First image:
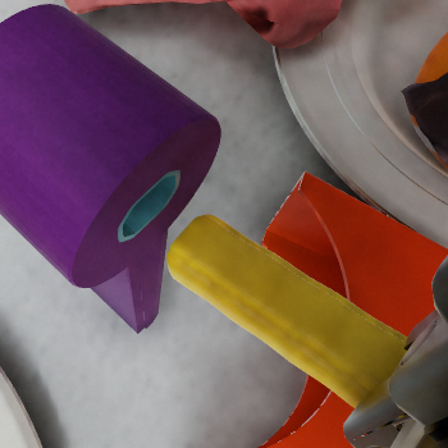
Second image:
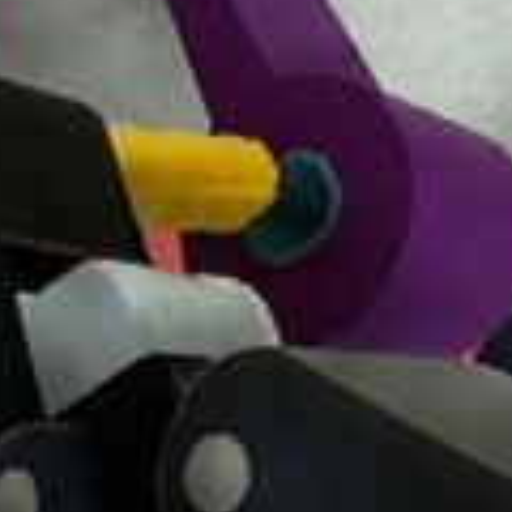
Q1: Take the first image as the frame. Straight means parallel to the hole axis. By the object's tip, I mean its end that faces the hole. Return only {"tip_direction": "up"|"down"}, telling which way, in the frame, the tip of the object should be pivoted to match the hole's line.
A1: {"tip_direction": "up"}

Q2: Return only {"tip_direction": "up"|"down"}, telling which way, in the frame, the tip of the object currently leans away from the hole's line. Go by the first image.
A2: {"tip_direction": "down"}

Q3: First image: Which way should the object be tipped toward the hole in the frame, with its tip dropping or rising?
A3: rising

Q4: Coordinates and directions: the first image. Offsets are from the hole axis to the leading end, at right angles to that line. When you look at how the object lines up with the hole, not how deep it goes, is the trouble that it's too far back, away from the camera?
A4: Yes

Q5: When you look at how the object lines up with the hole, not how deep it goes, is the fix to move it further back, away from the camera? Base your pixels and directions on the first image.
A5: No

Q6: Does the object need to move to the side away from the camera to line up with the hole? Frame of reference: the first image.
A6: No

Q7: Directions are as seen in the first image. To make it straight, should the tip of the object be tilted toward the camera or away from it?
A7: The tip should be tilted 7.1° toward the camera.

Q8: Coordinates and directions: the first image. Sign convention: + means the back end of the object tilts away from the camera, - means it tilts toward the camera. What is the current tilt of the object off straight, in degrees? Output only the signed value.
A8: -7.1

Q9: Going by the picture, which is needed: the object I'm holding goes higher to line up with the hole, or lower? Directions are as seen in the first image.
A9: higher
